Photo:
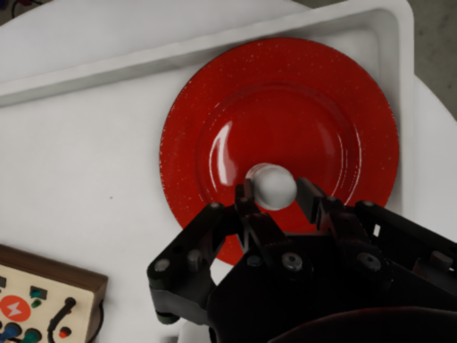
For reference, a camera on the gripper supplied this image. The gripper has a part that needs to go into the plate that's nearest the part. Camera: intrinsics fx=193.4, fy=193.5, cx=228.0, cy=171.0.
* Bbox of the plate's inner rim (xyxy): [183, 66, 367, 245]
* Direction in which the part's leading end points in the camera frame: [0.04, -0.01, 1.00]
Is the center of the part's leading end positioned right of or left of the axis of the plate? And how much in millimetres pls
Left, 9.6 mm
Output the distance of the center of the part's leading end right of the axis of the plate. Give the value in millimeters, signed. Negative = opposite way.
-9.6
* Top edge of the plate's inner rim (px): x=277, y=64
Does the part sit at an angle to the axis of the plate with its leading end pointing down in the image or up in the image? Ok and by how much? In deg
Down, 11°
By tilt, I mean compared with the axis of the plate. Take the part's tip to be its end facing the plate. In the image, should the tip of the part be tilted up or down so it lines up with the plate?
up
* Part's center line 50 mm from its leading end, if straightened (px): x=273, y=198
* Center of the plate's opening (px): x=273, y=163
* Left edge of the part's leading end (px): x=244, y=183
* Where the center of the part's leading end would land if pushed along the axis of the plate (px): x=263, y=181
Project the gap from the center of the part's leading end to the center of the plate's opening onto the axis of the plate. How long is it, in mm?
Hard to tell when looking along the axis: probably 0 to 13 mm. A look from the side would settle it.
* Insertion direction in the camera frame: [0.04, -0.19, 0.98]
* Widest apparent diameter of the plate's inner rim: 185 px
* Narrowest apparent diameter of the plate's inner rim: 176 px
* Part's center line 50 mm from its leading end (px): x=273, y=187
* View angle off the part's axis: 9°
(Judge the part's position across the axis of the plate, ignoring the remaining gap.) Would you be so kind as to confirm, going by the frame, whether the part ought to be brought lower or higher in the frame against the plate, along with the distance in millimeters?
Higher, 21.2 mm
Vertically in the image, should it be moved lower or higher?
Higher
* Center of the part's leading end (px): x=264, y=183
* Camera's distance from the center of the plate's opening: 22.3 cm
